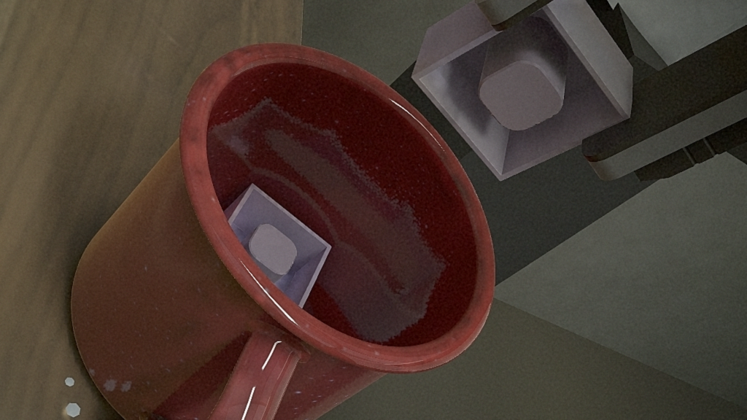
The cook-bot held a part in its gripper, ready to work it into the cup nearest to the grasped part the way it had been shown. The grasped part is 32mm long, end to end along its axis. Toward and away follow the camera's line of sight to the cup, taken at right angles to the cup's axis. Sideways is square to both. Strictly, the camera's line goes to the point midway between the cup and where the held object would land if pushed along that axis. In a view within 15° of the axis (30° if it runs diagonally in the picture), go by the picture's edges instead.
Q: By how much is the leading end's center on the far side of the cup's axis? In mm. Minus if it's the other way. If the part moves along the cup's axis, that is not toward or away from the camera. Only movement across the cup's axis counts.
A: 0.6
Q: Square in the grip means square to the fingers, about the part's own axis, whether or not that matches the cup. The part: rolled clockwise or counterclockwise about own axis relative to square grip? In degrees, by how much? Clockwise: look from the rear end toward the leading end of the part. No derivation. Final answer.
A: 5.8° counterclockwise
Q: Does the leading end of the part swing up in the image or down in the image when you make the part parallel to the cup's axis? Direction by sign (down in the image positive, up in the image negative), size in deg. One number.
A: 11.5
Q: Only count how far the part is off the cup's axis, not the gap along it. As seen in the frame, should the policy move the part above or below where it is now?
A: Above
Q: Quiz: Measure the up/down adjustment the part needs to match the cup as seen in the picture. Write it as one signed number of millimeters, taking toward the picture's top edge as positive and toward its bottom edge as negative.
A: +0.9 mm
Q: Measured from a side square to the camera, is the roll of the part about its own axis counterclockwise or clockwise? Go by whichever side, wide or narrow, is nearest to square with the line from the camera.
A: counterclockwise
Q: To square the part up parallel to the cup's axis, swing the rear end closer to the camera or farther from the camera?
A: closer
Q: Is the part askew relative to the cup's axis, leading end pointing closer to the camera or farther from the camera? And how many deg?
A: 2.9° closer
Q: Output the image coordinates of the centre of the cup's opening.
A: (357, 191)
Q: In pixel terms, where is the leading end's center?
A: (463, 105)
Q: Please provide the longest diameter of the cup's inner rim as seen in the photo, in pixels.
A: 341
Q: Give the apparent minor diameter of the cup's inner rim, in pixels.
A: 212
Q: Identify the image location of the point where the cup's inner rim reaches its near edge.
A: (263, 272)
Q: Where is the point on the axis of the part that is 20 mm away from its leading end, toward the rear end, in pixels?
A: (541, 63)
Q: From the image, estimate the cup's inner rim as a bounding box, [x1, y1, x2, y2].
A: [206, 55, 482, 346]
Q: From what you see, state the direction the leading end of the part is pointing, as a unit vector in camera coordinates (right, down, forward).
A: [-0.74, 0.36, 0.56]
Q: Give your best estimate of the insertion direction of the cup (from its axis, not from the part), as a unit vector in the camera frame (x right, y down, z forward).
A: [-0.60, 0.50, 0.62]
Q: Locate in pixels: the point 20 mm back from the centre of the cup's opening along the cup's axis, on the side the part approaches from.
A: (408, 146)
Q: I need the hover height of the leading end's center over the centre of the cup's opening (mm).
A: 37.6
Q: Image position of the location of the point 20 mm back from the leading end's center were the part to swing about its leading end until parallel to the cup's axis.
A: (528, 48)
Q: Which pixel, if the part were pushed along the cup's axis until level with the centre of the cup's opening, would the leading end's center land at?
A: (360, 193)
